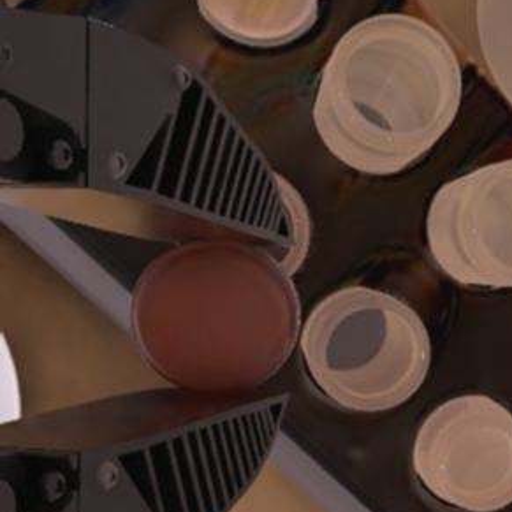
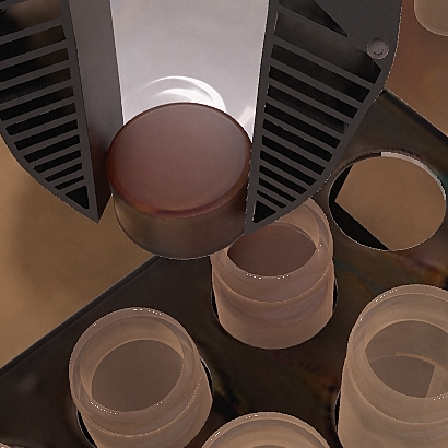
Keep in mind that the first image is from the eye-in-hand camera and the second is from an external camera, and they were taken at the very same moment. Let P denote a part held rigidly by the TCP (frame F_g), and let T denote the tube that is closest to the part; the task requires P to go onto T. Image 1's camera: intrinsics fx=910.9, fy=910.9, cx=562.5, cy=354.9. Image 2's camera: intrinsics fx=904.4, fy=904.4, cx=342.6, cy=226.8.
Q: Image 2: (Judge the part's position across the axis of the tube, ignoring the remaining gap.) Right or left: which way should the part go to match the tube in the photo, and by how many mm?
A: Right, 16.8 mm
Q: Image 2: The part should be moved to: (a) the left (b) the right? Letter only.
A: b
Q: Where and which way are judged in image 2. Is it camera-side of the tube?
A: No.
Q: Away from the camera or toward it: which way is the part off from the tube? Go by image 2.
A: away
